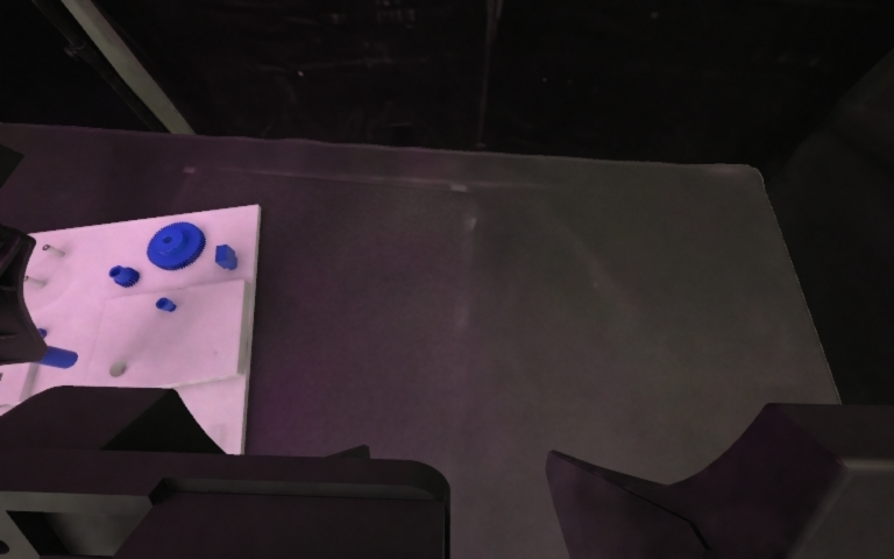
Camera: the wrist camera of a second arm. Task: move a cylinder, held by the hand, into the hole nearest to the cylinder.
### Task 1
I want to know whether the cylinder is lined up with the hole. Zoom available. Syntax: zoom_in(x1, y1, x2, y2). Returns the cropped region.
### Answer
zoom_in(10, 310, 140, 440)
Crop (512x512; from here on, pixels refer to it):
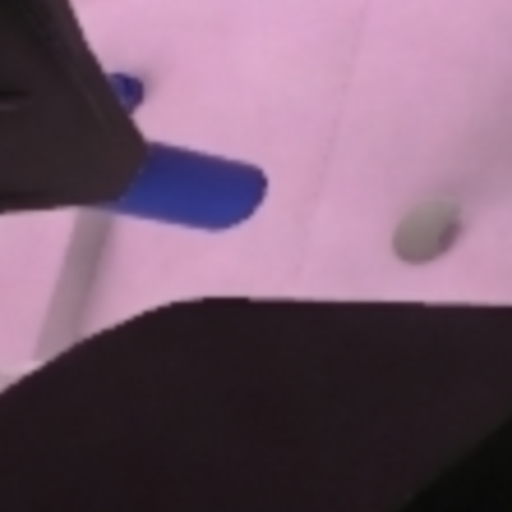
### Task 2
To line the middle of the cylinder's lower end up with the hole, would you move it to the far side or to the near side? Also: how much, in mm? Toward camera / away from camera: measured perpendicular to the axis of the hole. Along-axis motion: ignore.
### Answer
near side, 11.0 mm
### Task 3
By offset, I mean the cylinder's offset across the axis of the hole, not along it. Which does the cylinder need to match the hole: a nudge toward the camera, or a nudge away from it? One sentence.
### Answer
It needs a nudge toward the camera.
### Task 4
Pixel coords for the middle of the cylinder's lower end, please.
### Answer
[230, 196]
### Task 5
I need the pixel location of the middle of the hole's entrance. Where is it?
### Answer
[427, 229]
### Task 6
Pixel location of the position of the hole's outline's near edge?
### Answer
[457, 235]
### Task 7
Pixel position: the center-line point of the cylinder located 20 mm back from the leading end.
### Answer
[145, 179]
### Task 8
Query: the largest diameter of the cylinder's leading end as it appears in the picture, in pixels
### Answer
87 px
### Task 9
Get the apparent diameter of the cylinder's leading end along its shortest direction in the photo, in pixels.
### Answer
58 px
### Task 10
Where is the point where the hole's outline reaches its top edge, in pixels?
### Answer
[445, 196]
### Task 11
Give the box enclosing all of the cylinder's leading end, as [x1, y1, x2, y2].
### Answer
[190, 162, 269, 231]
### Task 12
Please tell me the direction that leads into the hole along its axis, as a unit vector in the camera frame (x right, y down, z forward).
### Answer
[0.01, 0.41, 0.91]
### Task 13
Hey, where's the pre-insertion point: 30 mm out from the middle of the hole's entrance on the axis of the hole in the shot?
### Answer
[319, 206]
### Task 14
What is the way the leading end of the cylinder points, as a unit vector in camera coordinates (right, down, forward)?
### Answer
[-0.05, 0.40, 0.92]
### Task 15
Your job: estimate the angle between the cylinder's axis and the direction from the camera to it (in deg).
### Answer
44 degrees
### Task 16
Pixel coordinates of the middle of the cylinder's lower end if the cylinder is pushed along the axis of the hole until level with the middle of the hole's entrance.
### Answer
[384, 228]
